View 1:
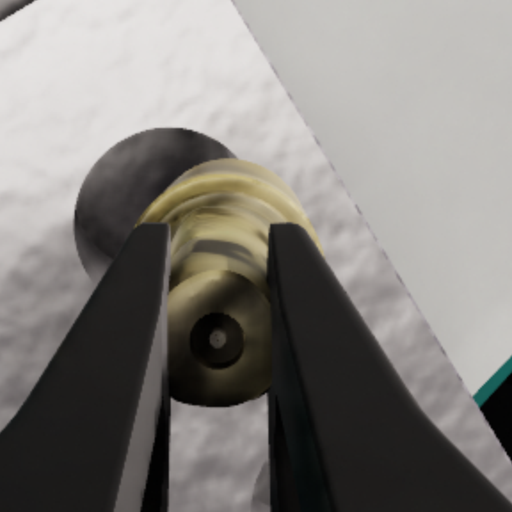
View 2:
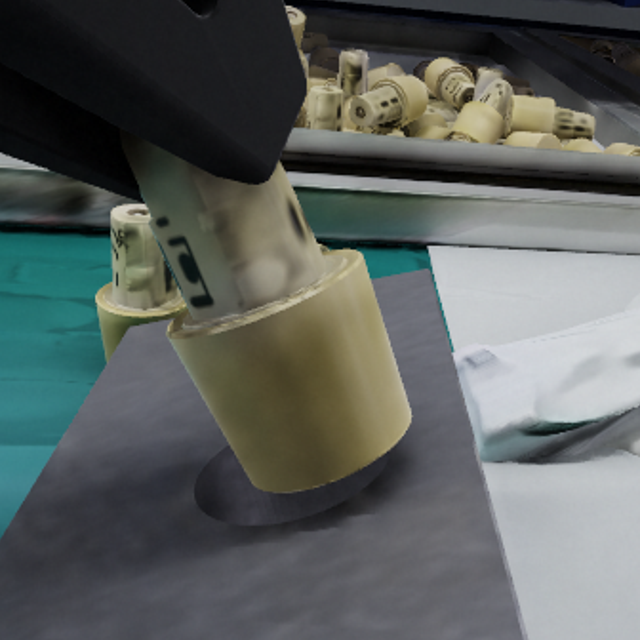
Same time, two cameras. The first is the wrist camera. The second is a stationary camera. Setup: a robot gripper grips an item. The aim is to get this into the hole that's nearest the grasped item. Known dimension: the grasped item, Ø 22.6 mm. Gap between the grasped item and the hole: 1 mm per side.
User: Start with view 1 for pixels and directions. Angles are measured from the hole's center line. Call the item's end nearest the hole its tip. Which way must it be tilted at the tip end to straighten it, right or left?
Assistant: left
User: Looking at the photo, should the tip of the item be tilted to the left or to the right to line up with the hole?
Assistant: To the left.
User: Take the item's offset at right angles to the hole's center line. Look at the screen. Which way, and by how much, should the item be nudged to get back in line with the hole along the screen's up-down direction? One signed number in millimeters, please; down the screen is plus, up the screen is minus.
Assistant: -1 mm
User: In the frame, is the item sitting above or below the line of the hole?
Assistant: Below
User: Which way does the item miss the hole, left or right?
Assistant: right
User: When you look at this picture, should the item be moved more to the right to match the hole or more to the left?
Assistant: left
